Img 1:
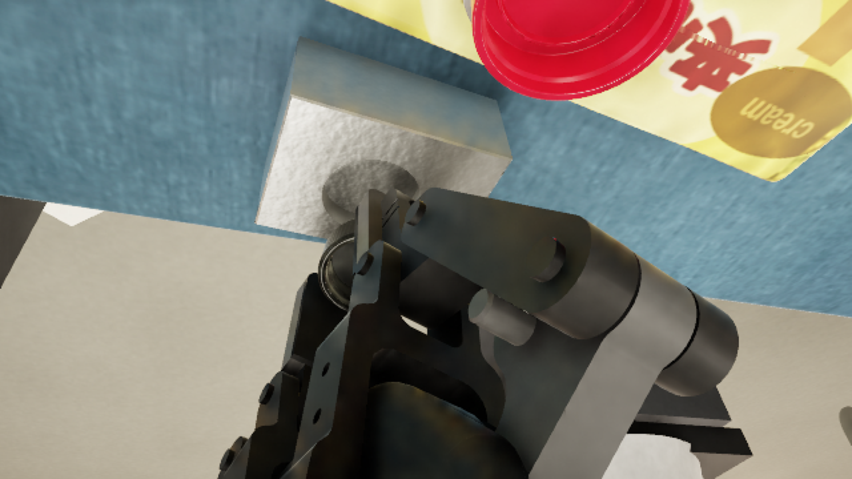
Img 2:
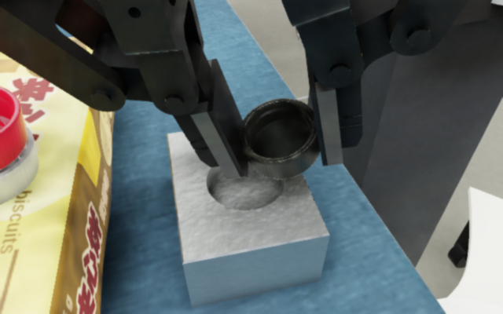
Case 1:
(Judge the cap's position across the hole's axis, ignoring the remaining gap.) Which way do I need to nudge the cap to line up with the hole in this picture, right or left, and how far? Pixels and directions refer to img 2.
Left, 13.4 mm
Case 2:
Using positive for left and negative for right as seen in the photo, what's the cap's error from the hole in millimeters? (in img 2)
-13.4 mm
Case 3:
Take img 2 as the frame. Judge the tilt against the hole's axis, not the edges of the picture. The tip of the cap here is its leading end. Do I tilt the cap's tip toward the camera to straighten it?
Yes.
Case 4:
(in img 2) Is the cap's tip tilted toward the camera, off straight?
No.
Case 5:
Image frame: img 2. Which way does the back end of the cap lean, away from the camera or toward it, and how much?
Toward the camera, 13 degrees.
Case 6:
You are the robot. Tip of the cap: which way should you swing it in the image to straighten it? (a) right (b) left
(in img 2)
b
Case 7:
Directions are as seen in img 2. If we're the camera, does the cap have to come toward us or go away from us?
toward us
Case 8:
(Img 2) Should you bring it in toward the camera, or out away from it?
In toward the camera
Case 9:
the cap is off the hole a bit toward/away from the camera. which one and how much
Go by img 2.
away, 8.1 mm
